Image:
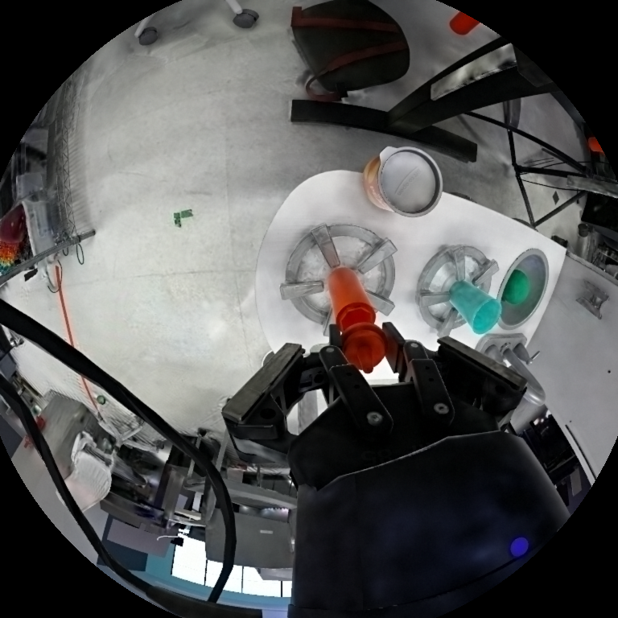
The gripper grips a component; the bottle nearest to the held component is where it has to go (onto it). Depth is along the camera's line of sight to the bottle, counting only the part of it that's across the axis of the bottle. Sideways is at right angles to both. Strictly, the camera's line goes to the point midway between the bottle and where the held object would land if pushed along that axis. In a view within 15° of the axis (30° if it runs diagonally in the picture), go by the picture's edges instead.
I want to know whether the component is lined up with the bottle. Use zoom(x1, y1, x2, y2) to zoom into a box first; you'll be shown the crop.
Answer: zoom(320, 260, 450, 390)
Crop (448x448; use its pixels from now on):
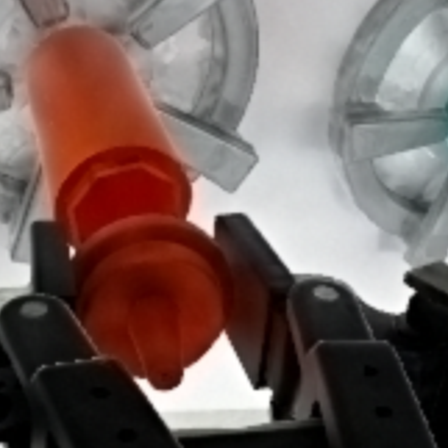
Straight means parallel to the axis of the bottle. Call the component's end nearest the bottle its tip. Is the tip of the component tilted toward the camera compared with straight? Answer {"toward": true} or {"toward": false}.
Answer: {"toward": false}
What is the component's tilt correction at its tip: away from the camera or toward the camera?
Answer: The tip needs 12° toward the camera.
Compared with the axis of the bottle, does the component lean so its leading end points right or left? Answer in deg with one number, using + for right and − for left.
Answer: 0
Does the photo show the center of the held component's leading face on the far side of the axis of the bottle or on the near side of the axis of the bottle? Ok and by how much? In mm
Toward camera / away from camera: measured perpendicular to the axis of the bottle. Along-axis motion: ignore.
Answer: 4.0 mm to the near side
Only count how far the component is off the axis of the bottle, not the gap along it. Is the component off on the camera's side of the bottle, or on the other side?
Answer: the camera's side
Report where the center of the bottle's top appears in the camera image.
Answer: (126, 214)
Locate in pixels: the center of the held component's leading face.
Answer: (146, 291)
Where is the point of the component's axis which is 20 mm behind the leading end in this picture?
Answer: (162, 341)
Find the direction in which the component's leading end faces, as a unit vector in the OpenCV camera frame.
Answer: [0.06, -0.32, 0.95]
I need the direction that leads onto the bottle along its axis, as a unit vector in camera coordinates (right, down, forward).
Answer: [-0.03, -0.50, 0.87]
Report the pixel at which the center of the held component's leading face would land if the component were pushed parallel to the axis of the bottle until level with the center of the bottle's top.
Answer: (115, 204)
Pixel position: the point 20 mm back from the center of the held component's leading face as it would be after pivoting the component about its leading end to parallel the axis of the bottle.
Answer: (168, 358)
